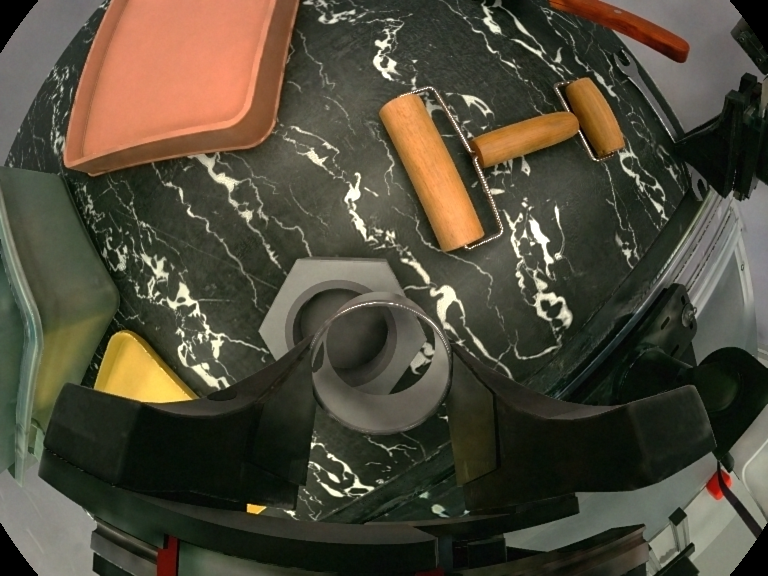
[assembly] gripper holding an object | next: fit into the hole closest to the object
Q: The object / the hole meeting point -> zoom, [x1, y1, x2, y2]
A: [280, 140, 570, 430]
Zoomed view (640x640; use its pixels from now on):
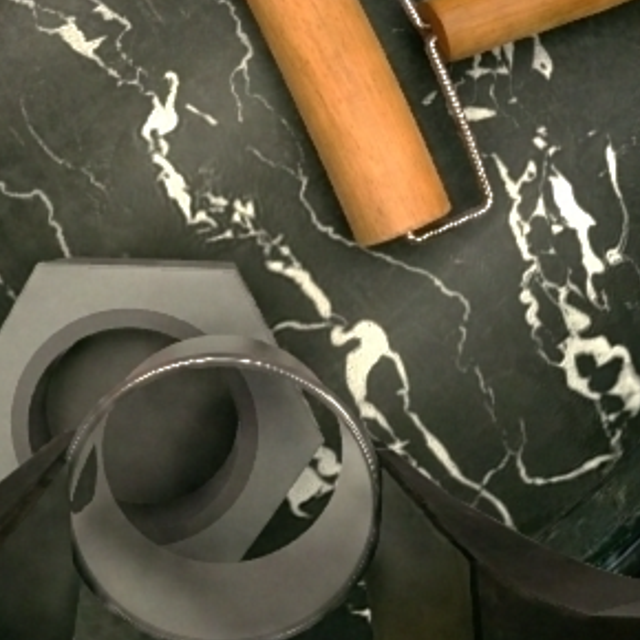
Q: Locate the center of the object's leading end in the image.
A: x=222, y=456
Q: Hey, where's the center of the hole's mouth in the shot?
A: x=131, y=434
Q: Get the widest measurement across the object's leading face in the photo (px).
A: 243 px
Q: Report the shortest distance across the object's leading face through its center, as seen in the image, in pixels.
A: 228 px
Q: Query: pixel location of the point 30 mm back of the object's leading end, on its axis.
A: x=221, y=507
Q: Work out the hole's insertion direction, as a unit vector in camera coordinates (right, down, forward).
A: [0.00, -0.14, 0.99]
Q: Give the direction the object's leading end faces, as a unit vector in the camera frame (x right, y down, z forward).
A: [-0.01, -0.14, 0.99]
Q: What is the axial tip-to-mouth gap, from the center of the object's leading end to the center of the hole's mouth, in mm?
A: 28.0 mm
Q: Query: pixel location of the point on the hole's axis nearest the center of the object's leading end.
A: x=115, y=469
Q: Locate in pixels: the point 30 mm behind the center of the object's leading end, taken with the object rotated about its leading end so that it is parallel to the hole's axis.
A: x=220, y=507
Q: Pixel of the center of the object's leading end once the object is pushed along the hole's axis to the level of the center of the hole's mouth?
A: x=223, y=422
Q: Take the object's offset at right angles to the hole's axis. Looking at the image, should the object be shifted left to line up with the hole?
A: Yes
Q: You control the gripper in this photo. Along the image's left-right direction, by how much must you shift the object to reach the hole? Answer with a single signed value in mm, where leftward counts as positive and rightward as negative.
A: +23.4 mm
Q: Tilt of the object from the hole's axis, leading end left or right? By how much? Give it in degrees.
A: 0°
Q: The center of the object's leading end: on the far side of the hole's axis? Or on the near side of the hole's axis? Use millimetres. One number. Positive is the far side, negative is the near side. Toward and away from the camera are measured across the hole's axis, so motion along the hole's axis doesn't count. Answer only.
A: -9.9
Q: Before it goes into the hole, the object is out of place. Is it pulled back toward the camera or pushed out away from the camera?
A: Pulled back
